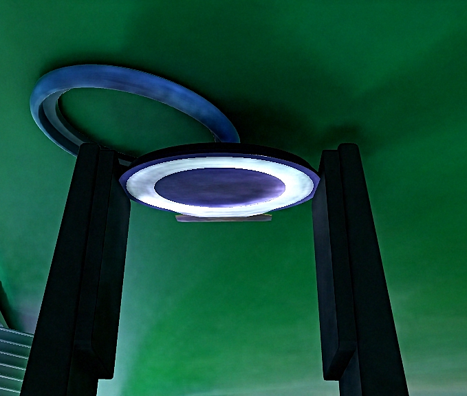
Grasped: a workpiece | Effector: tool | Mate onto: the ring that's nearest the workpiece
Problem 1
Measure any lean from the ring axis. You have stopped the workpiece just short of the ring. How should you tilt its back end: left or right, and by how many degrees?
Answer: Left, 12°

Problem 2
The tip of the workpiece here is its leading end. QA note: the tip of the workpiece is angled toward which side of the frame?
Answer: Left

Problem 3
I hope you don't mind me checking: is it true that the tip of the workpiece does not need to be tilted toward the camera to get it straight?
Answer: Yes

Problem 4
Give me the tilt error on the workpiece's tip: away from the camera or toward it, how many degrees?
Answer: Toward the camera, 3°

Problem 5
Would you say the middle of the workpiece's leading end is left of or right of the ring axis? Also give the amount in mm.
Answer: right, 22.1 mm

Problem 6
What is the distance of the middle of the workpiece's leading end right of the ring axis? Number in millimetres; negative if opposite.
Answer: +22.1
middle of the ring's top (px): (133, 141)
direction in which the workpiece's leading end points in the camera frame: [0.00, -0.96, 0.29]
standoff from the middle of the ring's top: 7.4 mm
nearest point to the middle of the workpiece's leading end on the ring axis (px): (125, 169)
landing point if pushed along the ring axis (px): (227, 158)
